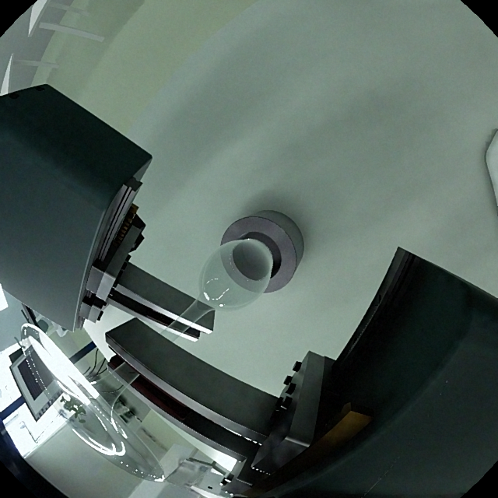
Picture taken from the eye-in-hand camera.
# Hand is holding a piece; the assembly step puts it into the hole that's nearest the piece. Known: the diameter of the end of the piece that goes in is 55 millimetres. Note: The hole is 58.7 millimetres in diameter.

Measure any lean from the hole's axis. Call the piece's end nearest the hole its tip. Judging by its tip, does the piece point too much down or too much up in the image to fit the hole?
down
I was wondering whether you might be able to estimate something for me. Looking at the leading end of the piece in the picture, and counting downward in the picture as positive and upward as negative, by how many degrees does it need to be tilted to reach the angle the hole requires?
-7°
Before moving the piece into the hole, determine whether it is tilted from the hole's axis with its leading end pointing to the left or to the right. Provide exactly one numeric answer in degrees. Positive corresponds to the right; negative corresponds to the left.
-7
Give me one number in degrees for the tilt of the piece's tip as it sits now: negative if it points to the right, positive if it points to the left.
+7°
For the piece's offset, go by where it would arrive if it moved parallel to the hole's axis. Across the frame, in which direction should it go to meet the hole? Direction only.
right
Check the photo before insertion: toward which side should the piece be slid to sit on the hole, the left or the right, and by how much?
The right, 2.9 mm
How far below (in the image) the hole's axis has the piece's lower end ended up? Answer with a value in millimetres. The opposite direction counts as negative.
1.9
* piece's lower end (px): (250, 260)
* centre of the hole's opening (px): (256, 257)
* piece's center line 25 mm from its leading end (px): (244, 266)
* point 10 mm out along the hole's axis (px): (252, 260)
